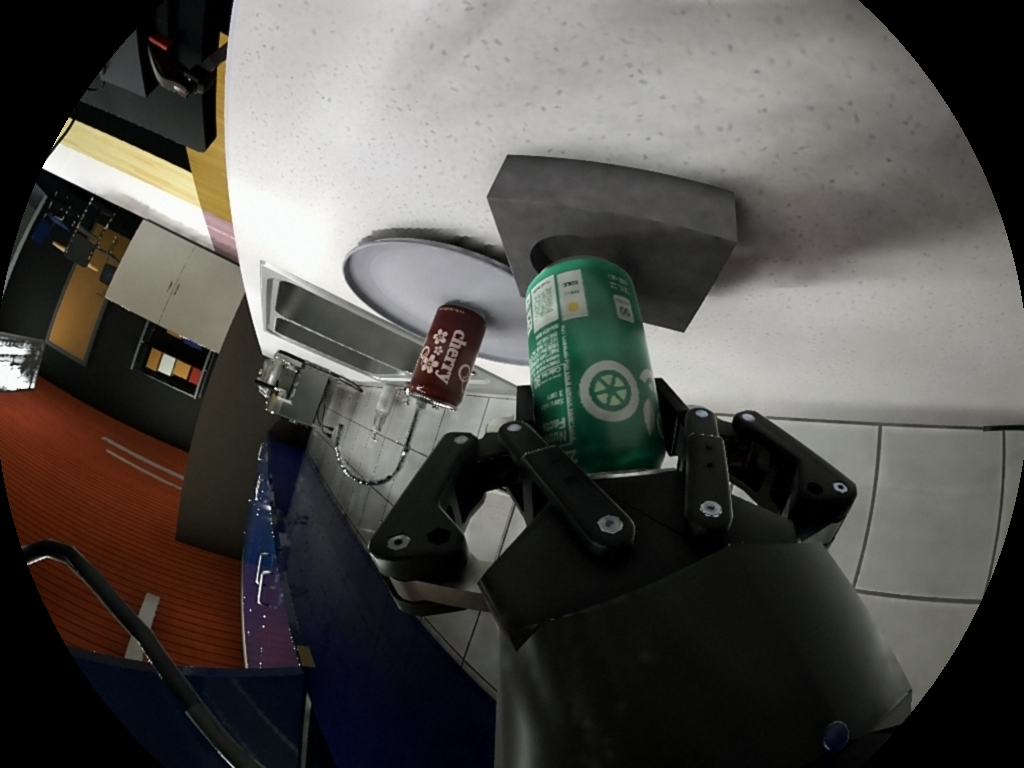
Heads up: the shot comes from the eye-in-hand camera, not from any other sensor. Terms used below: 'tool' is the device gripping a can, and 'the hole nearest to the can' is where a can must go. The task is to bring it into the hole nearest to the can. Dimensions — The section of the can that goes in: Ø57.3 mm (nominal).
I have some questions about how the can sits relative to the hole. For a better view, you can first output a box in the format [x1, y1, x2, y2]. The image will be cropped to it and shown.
[340, 180, 710, 550]
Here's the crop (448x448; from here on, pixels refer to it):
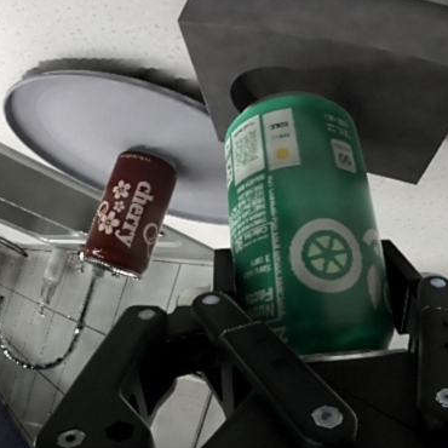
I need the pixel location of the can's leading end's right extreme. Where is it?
(339, 126)
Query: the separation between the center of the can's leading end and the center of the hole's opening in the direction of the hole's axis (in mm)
10 mm
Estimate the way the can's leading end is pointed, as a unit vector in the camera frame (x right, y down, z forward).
[-0.03, -0.93, 0.37]
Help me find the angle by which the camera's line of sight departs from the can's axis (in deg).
53°
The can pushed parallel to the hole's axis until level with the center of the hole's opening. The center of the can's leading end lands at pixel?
(293, 107)
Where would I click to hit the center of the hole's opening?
(291, 107)
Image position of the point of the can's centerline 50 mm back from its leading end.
(303, 227)
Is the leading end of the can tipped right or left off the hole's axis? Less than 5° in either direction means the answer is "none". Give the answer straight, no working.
left
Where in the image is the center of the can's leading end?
(288, 125)
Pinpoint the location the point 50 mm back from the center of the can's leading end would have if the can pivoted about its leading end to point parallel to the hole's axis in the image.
(260, 229)
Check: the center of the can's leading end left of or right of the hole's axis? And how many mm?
0 mm
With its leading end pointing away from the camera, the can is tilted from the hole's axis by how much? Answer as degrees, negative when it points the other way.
9
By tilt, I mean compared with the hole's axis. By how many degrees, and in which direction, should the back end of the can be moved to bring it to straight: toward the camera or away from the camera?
9°, away from the camera
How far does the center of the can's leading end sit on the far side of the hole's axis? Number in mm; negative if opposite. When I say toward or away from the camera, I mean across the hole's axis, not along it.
0
